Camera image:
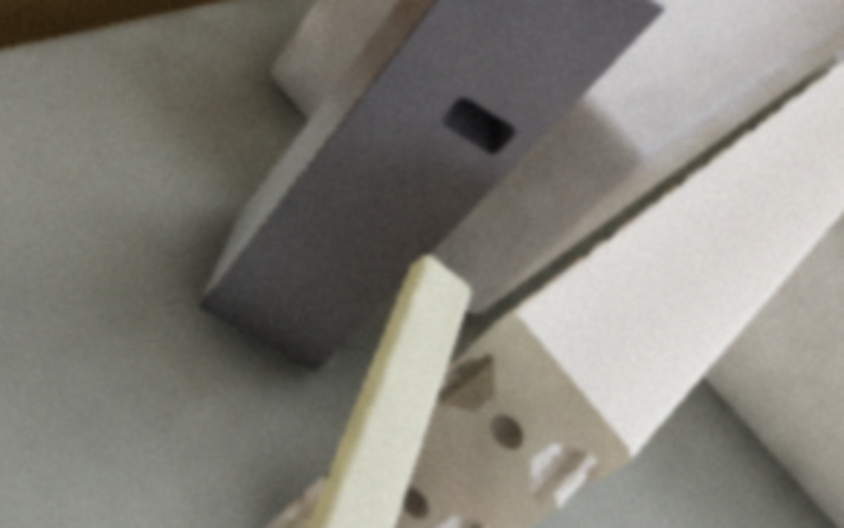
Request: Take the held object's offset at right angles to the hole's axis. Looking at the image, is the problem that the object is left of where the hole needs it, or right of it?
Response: It's left of it.
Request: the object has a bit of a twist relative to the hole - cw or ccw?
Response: cw
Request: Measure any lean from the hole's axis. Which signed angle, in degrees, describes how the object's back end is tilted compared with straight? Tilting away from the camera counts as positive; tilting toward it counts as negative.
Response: +3°
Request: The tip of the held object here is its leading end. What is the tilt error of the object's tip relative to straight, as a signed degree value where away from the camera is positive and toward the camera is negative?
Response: -3°
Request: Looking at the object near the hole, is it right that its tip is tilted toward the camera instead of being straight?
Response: Yes
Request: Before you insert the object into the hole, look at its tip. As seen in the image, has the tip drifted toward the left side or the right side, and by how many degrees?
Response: The right side, 6 degrees
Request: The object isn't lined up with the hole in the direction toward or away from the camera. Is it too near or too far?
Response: Too far
